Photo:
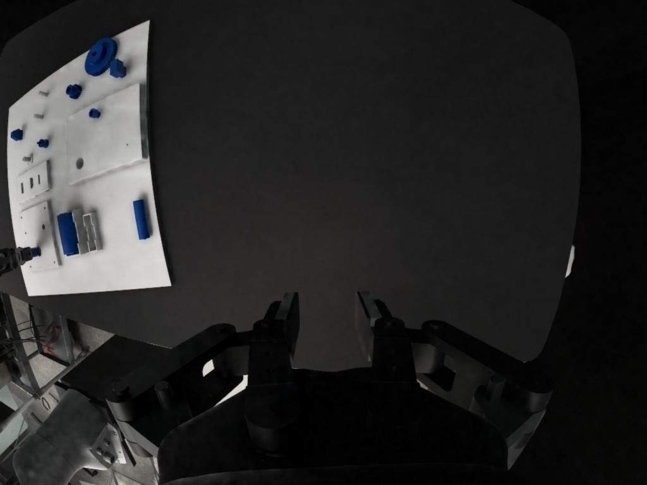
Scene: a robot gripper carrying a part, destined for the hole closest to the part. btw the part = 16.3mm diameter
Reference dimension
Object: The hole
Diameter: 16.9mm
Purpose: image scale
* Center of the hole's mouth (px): (38, 251)
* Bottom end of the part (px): (35, 251)
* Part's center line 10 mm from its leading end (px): (32, 252)
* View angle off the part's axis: 43°
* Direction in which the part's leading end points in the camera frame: [-0.26, -0.10, 0.96]
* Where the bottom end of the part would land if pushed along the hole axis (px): (36, 251)

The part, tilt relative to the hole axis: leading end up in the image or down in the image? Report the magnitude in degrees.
Can't tell exactly from this view: probably between 25° up and 10° down. I'd look again from closer, or from another side.

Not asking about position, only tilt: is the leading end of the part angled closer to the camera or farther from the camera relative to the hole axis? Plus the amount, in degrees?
Unclear from this view: probably between 0° and 34° farther. I'd look again from closer, or from another side.

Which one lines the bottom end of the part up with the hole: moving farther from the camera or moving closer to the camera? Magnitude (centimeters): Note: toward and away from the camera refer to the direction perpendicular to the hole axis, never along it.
Hard to tell from this view: somewhere between 1.00 cm closer and 0.60 cm farther. A closer look or another angle would help.
